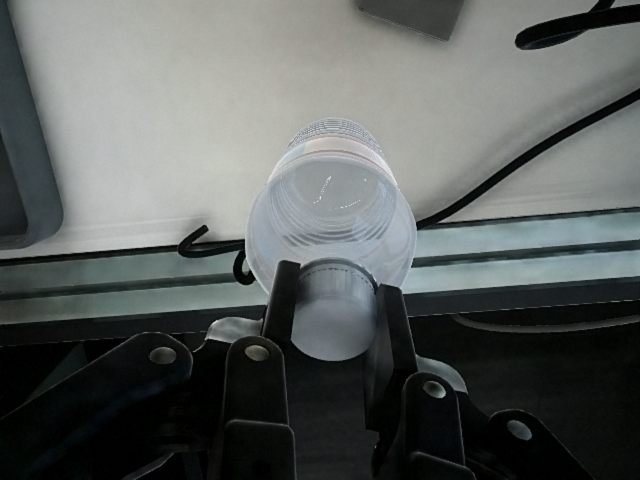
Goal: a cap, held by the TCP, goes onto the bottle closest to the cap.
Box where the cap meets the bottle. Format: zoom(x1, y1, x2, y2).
zoom(270, 220, 410, 360)
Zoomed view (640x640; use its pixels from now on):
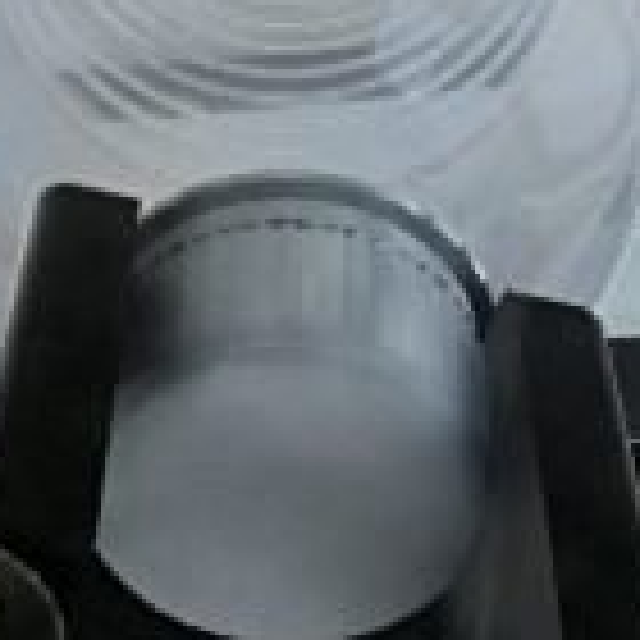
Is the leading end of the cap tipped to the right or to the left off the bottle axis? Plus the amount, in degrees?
1° right
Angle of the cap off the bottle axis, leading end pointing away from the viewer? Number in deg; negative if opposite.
-15
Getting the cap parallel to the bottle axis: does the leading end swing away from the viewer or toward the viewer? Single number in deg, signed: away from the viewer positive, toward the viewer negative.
+15
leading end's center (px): (290,332)
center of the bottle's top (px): (269,258)
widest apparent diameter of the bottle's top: 332 px
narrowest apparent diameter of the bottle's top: 303 px
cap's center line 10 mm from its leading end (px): (286,434)
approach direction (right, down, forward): [0.03, -0.33, 0.94]
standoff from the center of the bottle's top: 12.1 mm
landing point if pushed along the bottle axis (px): (291,260)
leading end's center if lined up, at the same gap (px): (266,331)
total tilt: 15°
